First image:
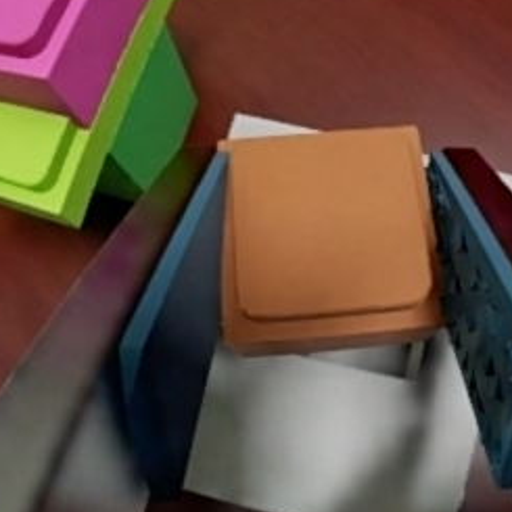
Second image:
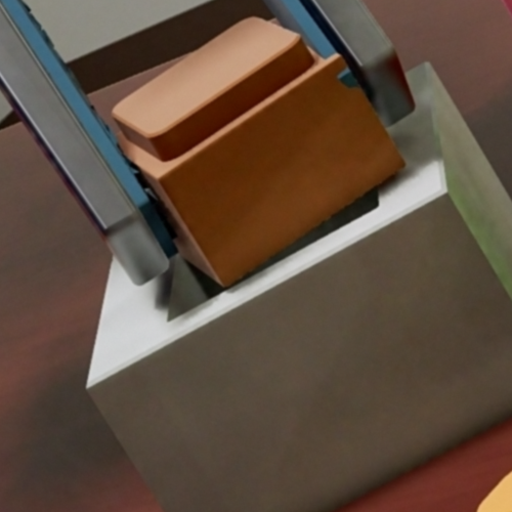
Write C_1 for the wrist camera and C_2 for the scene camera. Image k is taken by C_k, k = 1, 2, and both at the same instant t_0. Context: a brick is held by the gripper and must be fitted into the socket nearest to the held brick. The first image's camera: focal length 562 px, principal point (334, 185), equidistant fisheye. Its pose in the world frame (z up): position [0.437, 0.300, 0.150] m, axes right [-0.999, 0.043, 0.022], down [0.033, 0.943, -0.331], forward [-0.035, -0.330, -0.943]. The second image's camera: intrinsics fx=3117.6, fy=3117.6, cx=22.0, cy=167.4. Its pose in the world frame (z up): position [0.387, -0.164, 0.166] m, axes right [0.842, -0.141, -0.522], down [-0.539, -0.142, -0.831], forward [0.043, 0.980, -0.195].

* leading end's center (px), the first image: (325, 262)
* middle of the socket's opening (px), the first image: (341, 266)
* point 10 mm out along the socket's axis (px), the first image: (343, 254)
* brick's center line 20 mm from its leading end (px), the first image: (327, 225)
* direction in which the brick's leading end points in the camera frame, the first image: [-0.03, 0.39, 0.92]
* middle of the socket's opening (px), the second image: (273, 228)
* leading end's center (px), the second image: (284, 206)
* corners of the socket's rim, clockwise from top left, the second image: (177, 248), (374, 139), (379, 206), (166, 323)
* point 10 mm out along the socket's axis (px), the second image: (239, 172)
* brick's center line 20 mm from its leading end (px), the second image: (215, 95)
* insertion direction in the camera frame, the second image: [0.52, 0.83, 0.20]
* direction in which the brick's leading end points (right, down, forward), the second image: [0.52, 0.82, 0.26]
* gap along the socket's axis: 2 mm
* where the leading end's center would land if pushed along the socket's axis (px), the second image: (291, 218)
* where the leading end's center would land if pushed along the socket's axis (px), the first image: (325, 264)
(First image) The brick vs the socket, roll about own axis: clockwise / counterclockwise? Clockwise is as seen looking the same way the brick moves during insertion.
counterclockwise
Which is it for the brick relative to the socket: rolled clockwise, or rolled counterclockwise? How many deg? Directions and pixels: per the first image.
counterclockwise, 19°
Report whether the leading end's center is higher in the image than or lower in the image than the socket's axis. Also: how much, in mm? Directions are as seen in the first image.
0 mm
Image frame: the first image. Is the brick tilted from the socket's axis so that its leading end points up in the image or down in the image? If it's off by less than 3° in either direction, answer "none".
down
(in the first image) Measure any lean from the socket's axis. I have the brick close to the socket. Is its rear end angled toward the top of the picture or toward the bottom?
Top
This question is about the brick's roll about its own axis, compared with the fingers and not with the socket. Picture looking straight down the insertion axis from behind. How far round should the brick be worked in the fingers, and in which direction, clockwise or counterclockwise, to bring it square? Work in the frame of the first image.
5° clockwise
